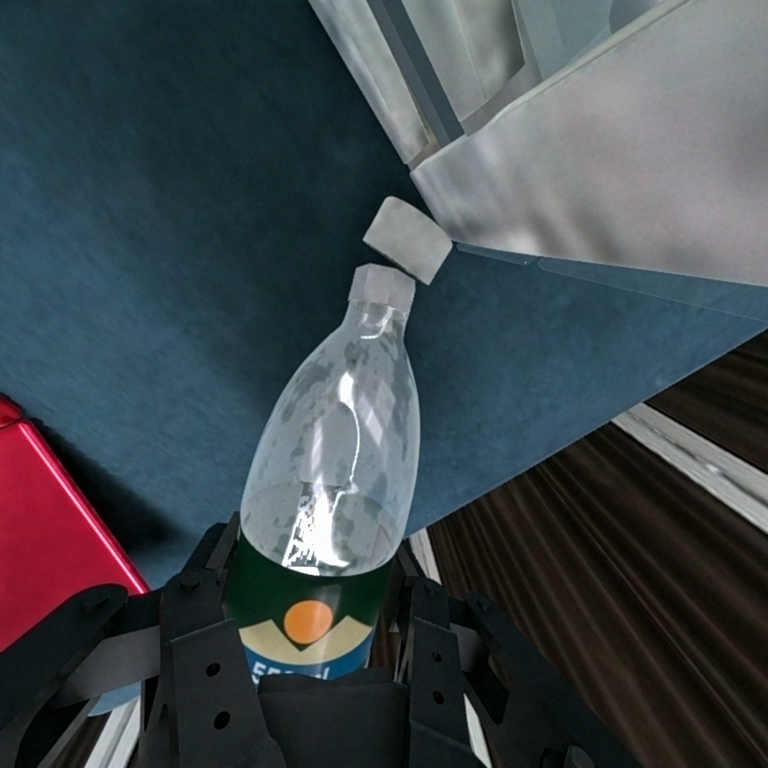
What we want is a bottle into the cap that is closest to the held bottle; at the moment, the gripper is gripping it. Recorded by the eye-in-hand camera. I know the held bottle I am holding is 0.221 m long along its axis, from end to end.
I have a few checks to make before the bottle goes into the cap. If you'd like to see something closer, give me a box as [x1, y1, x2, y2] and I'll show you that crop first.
[230, 200, 600, 570]
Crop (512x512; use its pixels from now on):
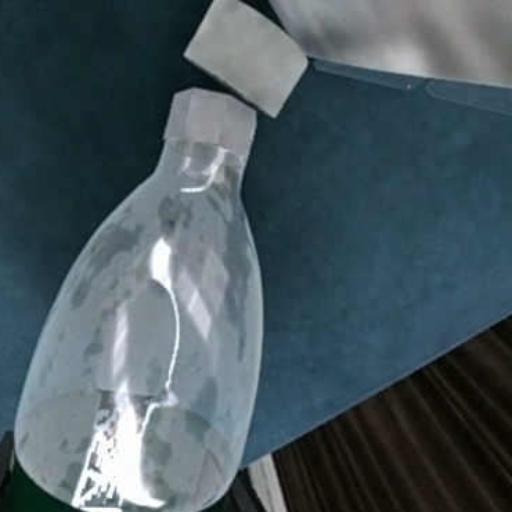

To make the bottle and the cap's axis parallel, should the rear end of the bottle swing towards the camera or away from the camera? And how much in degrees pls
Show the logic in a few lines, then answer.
If it were straight, the bottle would be seen about 92° from end-on
It's seen about 71° from end-on
Its rear end leans 92 - 71 = 21° towards the camera, so its leading end points away from the camera
So: 21 degrees away

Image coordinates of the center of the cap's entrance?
(230, 87)

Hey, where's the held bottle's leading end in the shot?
(217, 109)

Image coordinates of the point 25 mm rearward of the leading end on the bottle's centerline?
(196, 188)

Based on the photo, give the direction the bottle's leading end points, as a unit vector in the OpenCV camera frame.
[0.25, -0.97, -0.02]

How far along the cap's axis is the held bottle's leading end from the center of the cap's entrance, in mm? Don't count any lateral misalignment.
7.2 mm

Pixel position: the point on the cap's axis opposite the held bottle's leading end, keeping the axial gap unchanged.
(217, 109)

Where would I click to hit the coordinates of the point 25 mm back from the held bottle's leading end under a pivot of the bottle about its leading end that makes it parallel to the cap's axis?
(176, 178)

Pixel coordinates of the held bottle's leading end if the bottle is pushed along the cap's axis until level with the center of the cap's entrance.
(229, 87)
